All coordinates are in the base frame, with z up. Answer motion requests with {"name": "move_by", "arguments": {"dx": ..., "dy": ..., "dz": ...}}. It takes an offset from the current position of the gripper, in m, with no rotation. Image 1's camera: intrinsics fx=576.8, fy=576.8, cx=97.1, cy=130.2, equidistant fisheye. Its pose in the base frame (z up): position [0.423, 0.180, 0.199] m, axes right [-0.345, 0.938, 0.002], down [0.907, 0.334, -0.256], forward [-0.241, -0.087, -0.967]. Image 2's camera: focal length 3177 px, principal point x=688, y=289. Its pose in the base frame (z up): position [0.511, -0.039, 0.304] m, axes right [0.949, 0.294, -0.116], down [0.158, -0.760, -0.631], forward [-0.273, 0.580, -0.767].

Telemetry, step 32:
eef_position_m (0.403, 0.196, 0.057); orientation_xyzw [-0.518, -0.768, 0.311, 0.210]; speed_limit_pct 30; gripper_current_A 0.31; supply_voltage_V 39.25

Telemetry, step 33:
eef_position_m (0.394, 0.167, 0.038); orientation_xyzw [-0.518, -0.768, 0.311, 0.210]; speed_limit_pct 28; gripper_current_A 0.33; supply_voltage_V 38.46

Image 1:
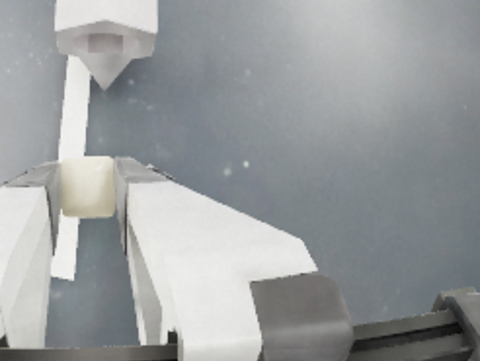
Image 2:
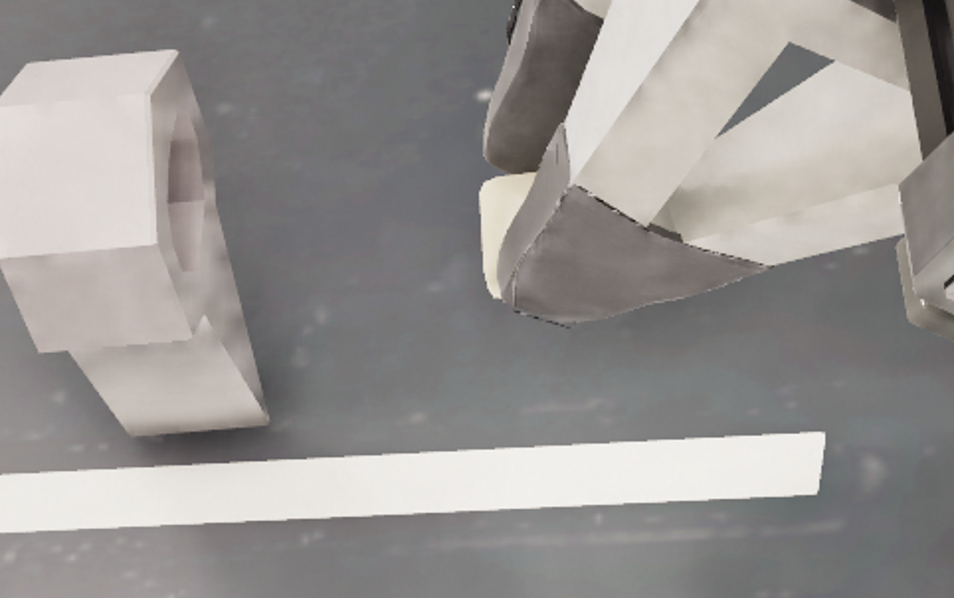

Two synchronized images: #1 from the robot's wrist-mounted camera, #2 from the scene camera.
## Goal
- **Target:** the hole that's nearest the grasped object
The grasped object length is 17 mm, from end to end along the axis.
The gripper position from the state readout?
(0.394, 0.167, 0.038)
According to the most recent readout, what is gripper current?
0.33 A
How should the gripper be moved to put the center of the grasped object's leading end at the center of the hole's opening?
{"name": "move_by", "arguments": {"dx": -0.032, "dy": -0.006, "dz": 0.008}}
